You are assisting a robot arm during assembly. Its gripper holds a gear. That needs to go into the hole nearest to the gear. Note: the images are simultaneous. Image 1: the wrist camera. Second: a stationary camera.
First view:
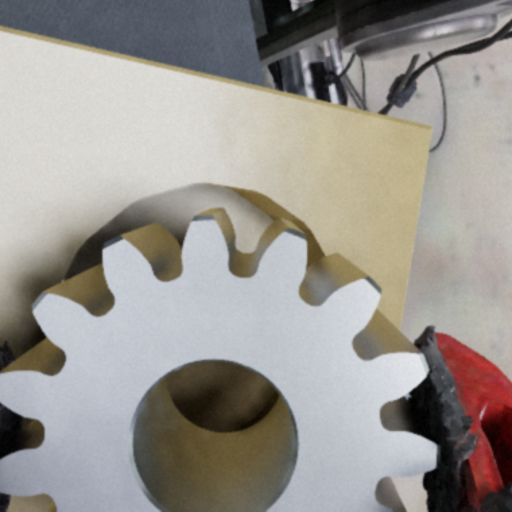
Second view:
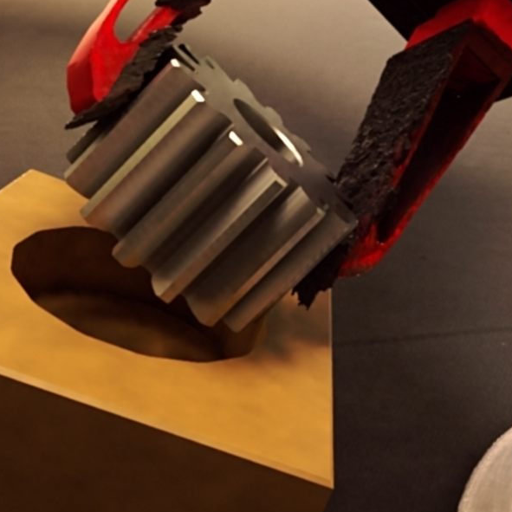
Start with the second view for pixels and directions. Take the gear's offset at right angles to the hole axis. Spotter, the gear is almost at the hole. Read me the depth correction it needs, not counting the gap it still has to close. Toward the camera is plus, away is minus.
+2 mm

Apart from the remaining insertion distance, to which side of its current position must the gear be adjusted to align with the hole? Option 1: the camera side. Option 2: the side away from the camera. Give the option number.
1

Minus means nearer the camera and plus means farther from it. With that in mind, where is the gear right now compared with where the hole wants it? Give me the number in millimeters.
+2 mm

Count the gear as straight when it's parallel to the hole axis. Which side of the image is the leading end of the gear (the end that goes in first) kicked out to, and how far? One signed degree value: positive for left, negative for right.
23°

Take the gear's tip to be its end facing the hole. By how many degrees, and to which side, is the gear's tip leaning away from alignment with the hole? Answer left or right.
23 degrees, left

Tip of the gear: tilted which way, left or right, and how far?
23° to the left
